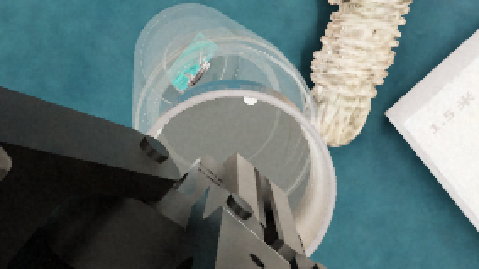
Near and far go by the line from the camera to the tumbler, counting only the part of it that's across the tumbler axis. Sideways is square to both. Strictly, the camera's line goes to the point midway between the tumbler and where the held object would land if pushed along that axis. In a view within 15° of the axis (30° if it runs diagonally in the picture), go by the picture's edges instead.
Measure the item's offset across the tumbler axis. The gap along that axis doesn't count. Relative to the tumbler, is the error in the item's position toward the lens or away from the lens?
Toward the lens
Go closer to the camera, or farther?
Farther.
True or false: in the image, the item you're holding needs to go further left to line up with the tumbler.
False
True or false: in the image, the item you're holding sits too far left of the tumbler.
True
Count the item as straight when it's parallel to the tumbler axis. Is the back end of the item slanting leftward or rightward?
It slants leftward.
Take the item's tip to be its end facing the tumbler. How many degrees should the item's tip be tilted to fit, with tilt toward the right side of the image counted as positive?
-7°
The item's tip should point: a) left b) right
a
